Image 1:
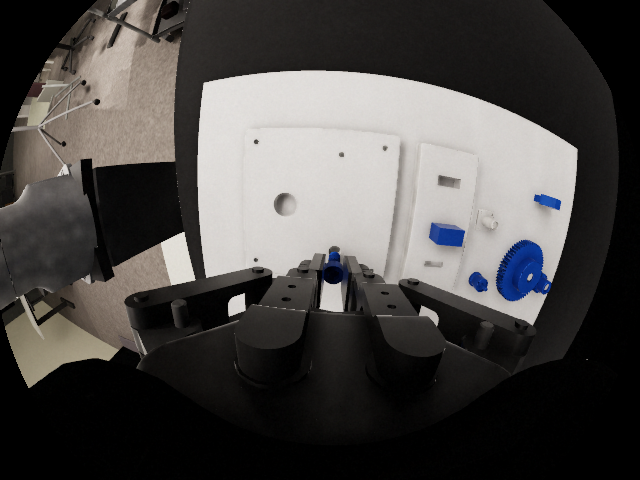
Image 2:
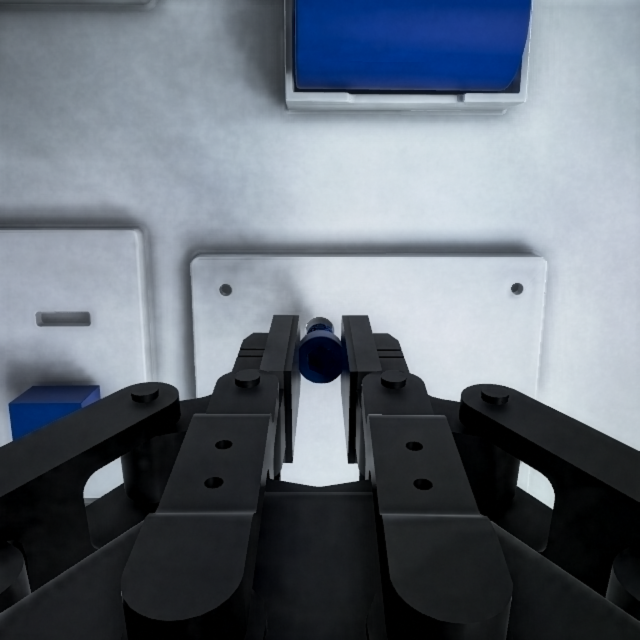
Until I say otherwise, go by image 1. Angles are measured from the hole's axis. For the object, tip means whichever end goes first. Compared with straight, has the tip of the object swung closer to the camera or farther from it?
closer
